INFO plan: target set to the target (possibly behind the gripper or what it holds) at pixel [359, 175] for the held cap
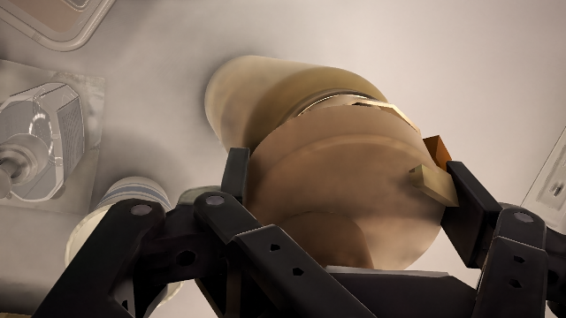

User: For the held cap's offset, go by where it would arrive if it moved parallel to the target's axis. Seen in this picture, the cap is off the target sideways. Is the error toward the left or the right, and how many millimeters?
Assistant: Toward the left, 16.5 mm
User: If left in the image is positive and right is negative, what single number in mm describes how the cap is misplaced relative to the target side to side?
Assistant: +16.5 mm
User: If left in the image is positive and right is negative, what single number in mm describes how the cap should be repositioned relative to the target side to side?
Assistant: -16.5 mm
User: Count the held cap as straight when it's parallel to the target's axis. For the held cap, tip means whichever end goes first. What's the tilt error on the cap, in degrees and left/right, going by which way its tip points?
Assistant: 10° right
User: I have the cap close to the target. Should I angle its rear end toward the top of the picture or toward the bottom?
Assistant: Top
